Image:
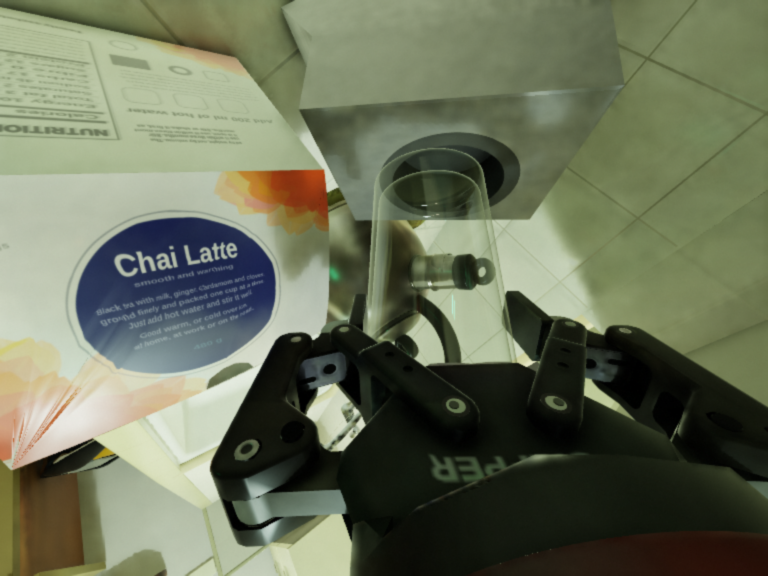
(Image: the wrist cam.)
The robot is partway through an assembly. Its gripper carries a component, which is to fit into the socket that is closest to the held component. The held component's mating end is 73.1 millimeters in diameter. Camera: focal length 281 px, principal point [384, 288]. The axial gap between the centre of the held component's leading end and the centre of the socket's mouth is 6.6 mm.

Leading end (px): [427, 180]
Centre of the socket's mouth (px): [446, 184]
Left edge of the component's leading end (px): [377, 185]
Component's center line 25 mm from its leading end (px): [429, 216]
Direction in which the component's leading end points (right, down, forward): [-0.02, -0.98, 0.19]
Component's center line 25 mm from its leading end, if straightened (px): [425, 215]
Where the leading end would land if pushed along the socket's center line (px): [427, 171]
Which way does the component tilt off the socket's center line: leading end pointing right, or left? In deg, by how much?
5° left
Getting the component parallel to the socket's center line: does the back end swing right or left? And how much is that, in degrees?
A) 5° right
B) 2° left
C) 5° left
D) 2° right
C
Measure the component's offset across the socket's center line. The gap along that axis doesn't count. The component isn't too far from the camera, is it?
No, it isn't.
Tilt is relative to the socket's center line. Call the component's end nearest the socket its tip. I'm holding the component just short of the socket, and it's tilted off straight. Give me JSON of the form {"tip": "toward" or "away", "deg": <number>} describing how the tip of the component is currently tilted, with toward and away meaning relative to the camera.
{"tip": "toward", "deg": 4}
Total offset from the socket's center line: 19.6 mm
